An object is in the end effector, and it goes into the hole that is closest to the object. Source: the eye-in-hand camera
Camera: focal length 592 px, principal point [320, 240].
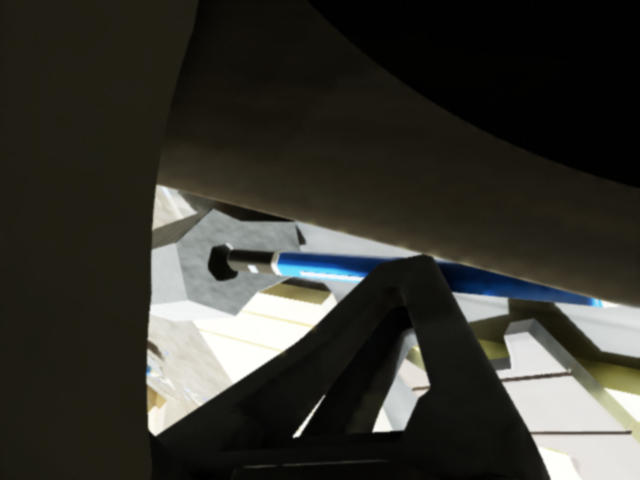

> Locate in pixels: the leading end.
[233, 258]
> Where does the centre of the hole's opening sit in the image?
[224, 262]
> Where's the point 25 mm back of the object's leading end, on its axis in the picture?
[284, 262]
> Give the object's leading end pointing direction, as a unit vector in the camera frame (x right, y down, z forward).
[-0.73, -0.03, 0.68]
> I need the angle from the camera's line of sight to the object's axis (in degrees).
39
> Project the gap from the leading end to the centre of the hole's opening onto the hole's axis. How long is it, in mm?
9 mm
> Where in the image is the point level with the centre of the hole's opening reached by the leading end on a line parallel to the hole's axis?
[220, 261]
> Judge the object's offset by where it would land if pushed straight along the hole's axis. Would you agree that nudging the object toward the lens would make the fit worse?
Yes
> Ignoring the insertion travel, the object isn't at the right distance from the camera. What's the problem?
It's too close to the camera.
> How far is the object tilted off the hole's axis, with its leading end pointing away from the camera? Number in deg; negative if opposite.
-6
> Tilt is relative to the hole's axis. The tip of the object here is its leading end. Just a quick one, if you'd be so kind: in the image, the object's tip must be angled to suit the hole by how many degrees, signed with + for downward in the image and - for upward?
+10°
